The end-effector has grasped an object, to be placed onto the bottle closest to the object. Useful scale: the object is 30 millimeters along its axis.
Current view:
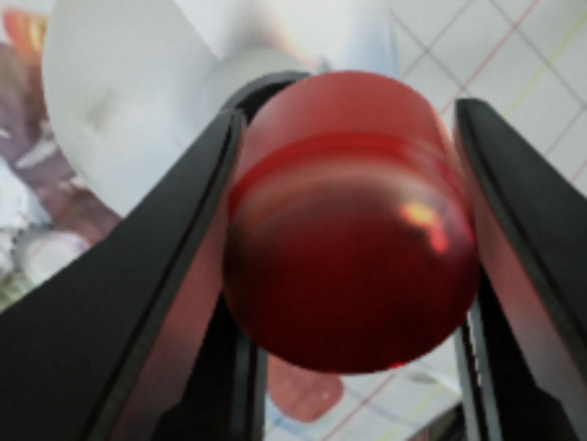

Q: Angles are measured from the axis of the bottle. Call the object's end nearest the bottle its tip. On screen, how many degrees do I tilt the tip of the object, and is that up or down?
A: 5°, down
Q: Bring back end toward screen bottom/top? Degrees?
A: Toward screen top, 5°
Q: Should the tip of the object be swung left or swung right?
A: It should be swung left.
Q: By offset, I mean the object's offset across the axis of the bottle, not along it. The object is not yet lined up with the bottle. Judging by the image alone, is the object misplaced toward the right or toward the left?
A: Toward the right
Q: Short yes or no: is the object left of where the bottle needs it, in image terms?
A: No
